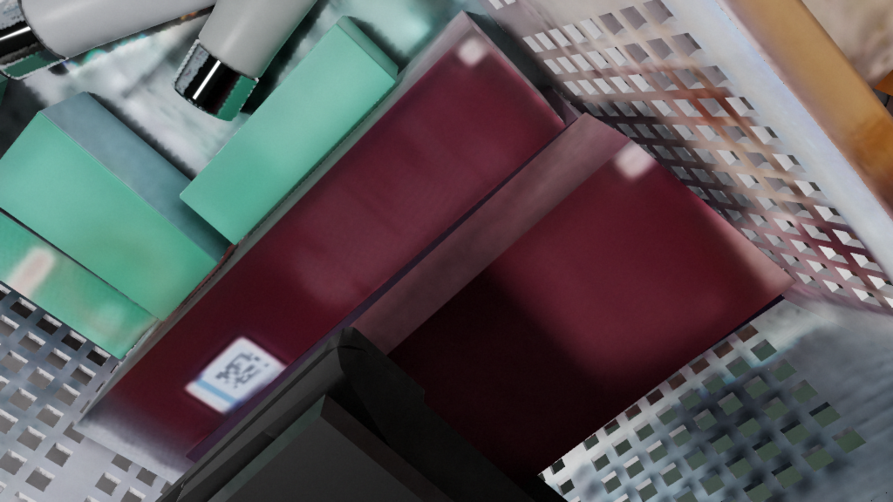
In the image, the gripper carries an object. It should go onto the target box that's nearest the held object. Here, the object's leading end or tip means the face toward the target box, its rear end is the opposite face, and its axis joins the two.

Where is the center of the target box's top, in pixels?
[416, 345]
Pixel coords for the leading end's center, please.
[415, 369]
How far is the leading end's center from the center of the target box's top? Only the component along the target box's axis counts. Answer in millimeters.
23.5 mm
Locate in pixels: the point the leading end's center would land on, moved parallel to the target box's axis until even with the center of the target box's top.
[415, 333]
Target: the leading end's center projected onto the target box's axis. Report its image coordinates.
[416, 382]
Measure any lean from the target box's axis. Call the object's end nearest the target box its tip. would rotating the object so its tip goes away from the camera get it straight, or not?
no
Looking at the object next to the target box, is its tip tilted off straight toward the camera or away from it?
Its tip is tilted off away from the camera.
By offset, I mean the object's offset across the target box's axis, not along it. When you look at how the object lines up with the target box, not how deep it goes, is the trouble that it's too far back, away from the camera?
No
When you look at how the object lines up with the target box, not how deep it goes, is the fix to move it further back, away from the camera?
Yes
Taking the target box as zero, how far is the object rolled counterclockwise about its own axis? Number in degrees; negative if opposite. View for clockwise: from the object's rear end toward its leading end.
1
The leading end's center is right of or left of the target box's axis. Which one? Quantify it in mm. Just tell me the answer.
left, 0.5 mm
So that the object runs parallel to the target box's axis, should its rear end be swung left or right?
right
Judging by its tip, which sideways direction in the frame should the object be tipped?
Left
